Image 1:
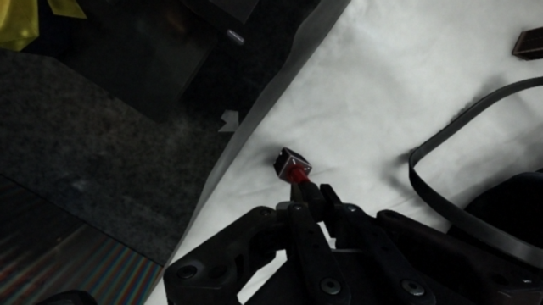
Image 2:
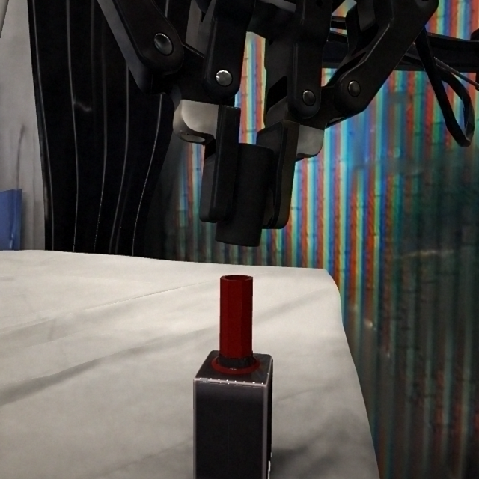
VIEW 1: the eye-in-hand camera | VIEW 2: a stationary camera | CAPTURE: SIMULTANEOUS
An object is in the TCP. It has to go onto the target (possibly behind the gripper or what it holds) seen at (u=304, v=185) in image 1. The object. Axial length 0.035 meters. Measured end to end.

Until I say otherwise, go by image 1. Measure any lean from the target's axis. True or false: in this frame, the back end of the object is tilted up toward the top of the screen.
True
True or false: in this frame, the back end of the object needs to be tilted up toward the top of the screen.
False
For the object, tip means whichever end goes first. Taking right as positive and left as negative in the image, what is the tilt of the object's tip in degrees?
8°
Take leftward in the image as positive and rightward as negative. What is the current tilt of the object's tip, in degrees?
-8°
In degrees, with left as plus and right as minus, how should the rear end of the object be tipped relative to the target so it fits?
-8°
